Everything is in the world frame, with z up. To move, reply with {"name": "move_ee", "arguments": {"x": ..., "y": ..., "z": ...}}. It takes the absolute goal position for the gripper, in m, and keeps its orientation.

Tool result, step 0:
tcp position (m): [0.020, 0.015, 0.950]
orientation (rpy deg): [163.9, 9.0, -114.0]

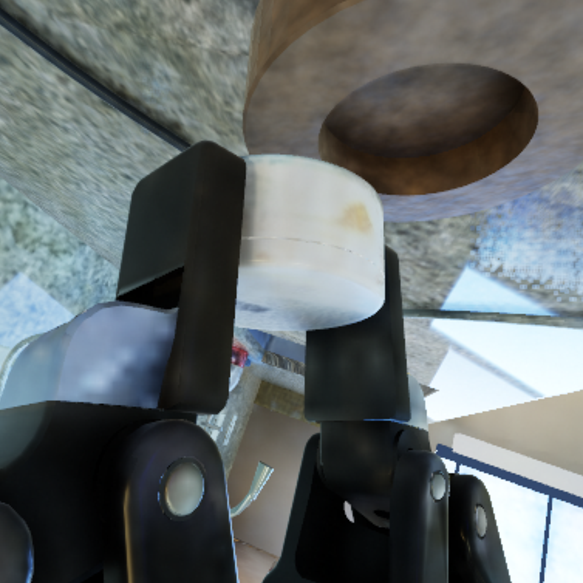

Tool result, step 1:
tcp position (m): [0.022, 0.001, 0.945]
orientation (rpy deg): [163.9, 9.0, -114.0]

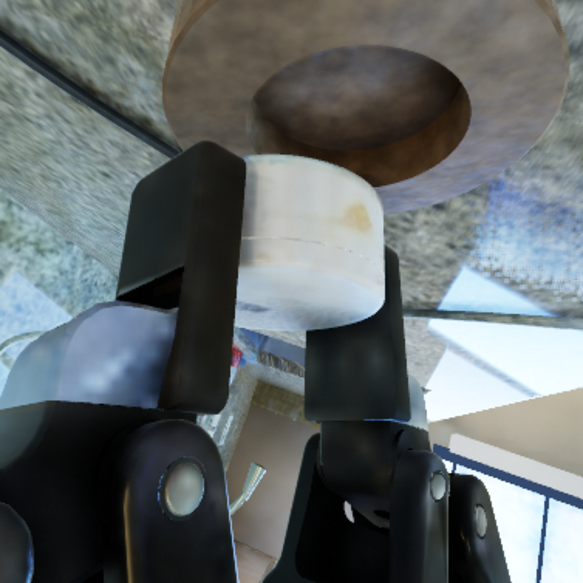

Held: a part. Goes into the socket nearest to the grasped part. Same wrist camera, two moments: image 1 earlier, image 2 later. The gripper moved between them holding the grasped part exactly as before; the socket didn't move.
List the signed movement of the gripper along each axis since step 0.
[0.002, -0.014, -0.005]
